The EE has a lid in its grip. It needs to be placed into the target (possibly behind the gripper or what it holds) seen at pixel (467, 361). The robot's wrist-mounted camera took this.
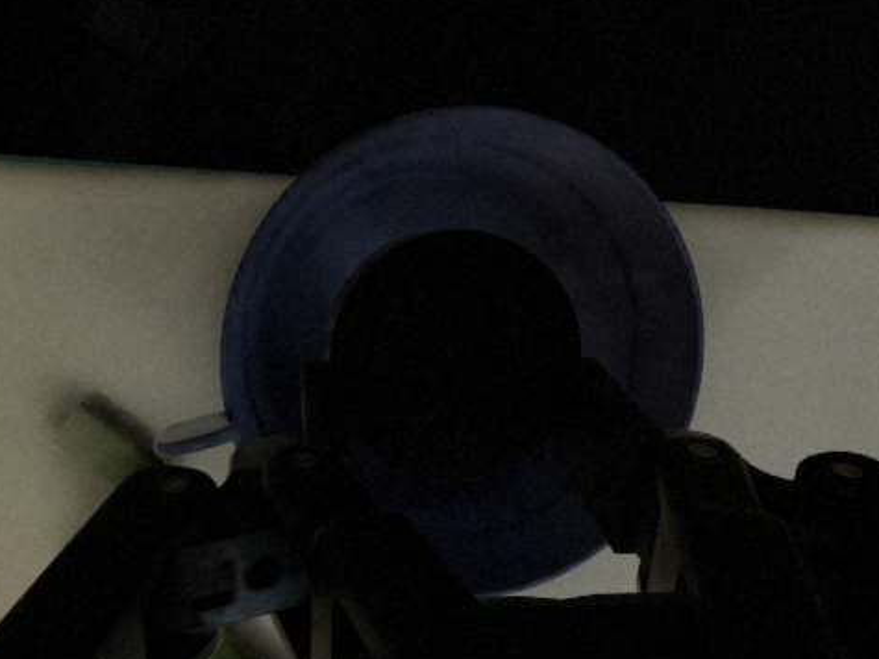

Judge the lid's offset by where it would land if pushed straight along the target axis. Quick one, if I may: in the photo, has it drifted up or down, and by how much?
Up, 3.7 mm
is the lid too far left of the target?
yes
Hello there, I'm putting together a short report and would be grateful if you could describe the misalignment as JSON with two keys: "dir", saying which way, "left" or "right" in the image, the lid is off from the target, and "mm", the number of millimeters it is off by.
{"dir": "left", "mm": 6.4}
